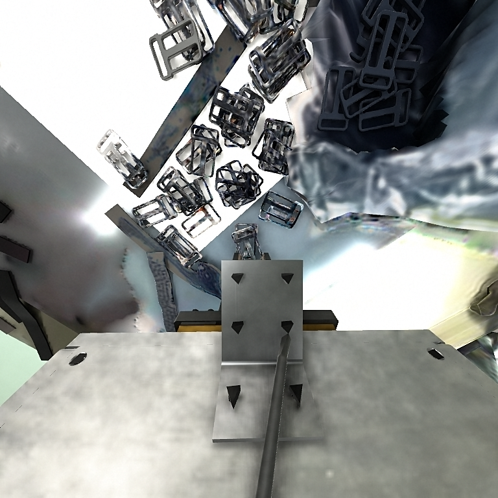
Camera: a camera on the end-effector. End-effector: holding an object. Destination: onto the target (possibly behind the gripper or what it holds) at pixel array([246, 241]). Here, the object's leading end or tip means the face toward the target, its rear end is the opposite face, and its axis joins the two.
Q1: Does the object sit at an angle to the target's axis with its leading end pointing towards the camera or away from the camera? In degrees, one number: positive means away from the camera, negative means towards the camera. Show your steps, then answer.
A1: Leading end at (249, 247)
10 mm back along its center line: (249, 251)
If it were straight, that would be at (249, 250)
The difference has a component of 0.3 px away from the camera
At about 1.09 px/mm, that's 0.3 / 1.09 = 0.3 mm
Its rear end leans asin(0.3 / 10) = 2° that way, so its leading end points towards the camera
Answer: -2
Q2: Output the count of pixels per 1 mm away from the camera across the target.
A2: 1.0
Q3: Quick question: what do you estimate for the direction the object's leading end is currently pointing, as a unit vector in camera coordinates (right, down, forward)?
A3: [-0.02, -0.36, 0.93]
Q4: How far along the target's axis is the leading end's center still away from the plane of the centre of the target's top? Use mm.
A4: Hard to tell at this size: roughly 3 to 20 mm. A closer look would settle it.
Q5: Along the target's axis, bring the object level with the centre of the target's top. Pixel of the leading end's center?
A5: (248, 243)
